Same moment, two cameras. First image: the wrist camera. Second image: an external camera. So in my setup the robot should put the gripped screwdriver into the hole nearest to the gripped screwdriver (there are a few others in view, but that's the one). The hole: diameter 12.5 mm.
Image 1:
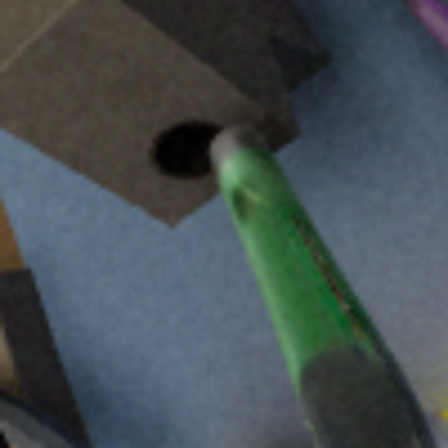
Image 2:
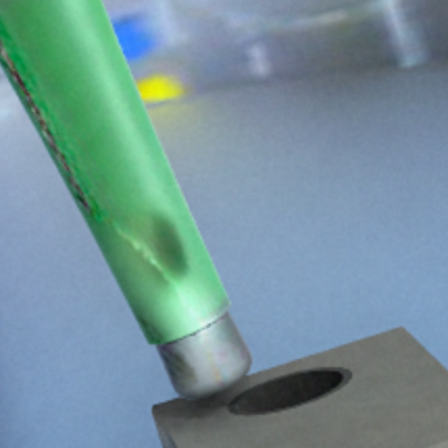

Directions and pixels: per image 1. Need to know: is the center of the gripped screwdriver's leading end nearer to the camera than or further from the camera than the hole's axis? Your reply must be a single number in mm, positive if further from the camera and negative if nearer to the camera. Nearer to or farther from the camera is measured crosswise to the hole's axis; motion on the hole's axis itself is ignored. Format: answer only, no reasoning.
-2

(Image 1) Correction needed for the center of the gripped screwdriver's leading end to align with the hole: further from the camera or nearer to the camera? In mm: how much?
2 mm further

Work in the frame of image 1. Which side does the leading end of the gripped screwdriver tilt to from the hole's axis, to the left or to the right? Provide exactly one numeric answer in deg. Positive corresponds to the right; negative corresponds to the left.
-9

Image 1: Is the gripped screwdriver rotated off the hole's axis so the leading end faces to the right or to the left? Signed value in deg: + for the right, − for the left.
-9

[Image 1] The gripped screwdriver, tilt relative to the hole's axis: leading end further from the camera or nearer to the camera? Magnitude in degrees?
3° further

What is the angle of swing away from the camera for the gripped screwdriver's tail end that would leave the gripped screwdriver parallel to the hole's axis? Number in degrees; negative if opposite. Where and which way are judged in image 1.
+3
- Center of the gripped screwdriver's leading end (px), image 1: (233, 142)
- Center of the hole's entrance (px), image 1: (191, 150)
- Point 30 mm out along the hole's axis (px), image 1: (217, 284)
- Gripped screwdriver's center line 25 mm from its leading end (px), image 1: (282, 242)
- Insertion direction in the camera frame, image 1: [-0.20, -0.85, 0.49]
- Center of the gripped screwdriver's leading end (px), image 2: (219, 385)
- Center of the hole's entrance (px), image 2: (289, 391)
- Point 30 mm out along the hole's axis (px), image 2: (217, 141)
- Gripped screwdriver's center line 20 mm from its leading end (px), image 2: (143, 229)
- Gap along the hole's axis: 3 mm
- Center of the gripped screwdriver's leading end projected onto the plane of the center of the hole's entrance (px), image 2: (225, 405)
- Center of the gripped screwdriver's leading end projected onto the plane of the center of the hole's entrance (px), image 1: (231, 133)
